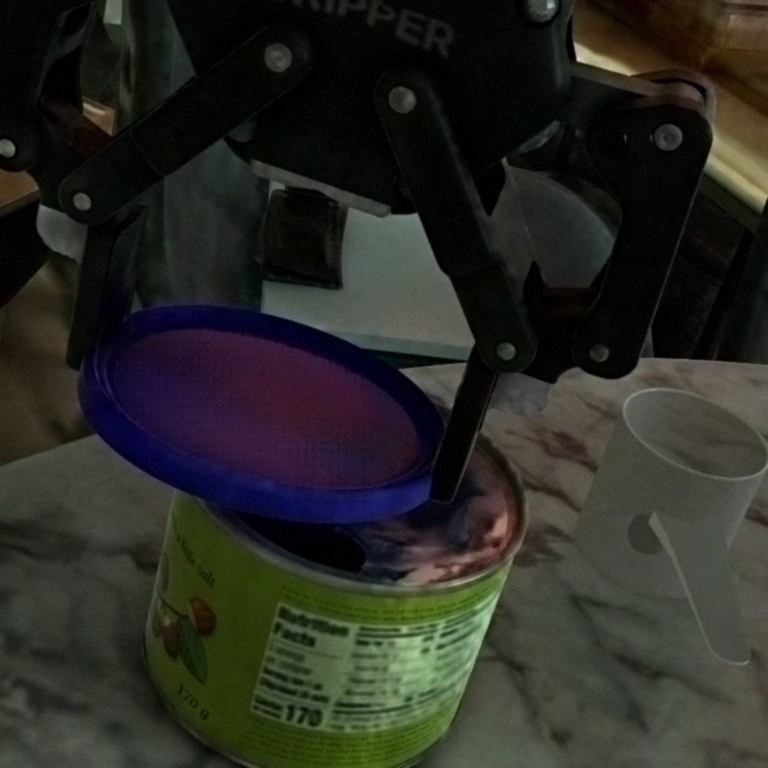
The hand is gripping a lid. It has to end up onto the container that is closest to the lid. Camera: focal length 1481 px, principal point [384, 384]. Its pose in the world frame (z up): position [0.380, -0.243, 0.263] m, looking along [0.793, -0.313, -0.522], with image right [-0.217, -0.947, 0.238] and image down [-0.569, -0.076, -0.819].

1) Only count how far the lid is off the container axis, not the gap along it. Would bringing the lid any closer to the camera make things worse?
Yes
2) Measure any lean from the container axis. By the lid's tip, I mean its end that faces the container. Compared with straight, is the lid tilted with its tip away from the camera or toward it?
It's tilted with its tip toward the camera.
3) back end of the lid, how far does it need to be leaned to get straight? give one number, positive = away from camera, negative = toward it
-7°
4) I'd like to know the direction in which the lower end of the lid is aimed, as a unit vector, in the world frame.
[-0.10, 0.07, -0.99]
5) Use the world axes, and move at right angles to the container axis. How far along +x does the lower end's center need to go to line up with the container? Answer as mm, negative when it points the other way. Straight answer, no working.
-5.4
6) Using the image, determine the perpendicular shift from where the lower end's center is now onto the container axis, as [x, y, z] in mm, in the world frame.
[-5.4, -23.8, 0.0]
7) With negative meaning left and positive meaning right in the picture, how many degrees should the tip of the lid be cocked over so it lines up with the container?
2°
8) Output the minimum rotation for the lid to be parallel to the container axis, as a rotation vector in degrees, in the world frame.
[-4, -6, 0]
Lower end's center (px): [264, 419]
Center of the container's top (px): [358, 468]
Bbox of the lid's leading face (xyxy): [77, 330, 443, 526]
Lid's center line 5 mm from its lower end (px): [269, 400]
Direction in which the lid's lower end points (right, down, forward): [-0.28, 0.86, 0.42]
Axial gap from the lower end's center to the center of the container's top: 8.5 mm
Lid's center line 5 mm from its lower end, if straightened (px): [268, 401]
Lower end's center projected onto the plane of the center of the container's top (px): [257, 448]
